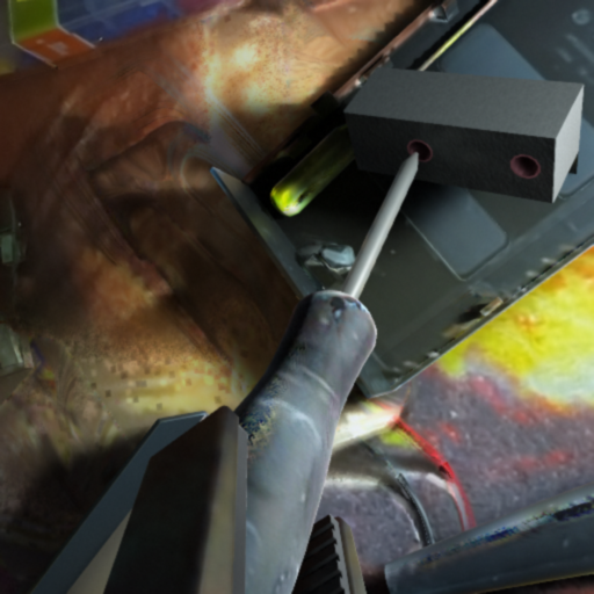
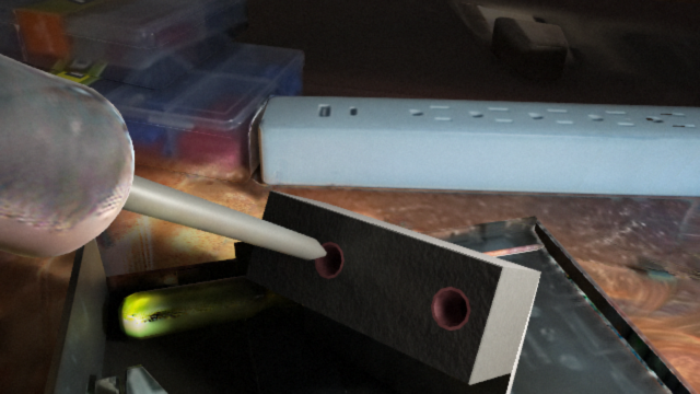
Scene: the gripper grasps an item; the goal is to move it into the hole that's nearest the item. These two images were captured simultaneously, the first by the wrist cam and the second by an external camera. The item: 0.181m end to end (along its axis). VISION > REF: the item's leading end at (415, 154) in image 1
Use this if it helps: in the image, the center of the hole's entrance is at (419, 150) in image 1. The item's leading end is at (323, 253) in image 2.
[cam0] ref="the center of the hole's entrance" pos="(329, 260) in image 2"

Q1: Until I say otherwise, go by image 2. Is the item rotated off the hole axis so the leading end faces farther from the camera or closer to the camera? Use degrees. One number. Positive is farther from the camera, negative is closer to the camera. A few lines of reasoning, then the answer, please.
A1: If it were straight, the item would be seen about 38° from end-on
It's seen about 27° from end-on
Its rear end leans 38 - 27 = 11° closer to the camera, so its leading end points farther from the camera
Answer: 11
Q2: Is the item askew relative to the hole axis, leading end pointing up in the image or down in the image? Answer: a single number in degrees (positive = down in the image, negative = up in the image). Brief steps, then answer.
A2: Leading end at (323, 253)
50 mm back along its center line: (204, 212)
If it were straight, that would be at (160, 234)
The difference has a component of 26.1 px up in the image
At about 5.51 px/mm, that's 26.1 / 5.51 = 4.7 mm
Its rear end leans asin(4.7 / 50) = 5° that way, so its leading end points down in the image
Answer: 5
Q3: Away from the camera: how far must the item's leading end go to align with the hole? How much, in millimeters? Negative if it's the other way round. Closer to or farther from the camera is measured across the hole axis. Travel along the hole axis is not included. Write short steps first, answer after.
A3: Image 2: leading end at (323, 253), hole at (329, 260)
Image 1: leading end at (415, 154), hole at (419, 150)
Let g be the gap along the axis, d the offset away from image 2's camera, and s the offset downward in image 2
s ≈ -1.6 mm
In image 2 it looks 1.6 mm out along the axis: 0.6 g + 0.8 d + 0.01 s = 1.6
In image 1 it looks -0.5 mm across the axis (right is positive): -0.71 d + 0.7 s = -0.5
Solving: g = 3.9 mm, d = -0.9 mm
Answer: 0.9
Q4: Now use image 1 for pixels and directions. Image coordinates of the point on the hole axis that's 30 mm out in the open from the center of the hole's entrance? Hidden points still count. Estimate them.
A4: (381, 210)
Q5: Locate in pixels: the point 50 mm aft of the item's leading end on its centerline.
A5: (369, 247)
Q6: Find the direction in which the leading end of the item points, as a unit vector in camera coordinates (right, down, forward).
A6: [0.39, -0.68, 0.62]
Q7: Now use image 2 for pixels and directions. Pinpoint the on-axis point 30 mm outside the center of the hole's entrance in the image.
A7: (247, 252)
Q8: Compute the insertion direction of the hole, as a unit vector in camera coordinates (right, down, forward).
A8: [0.57, 0.15, 0.81]
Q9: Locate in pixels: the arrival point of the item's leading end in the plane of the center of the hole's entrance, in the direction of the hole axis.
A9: (332, 254)
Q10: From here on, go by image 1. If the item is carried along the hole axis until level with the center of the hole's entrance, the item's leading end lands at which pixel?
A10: (420, 147)
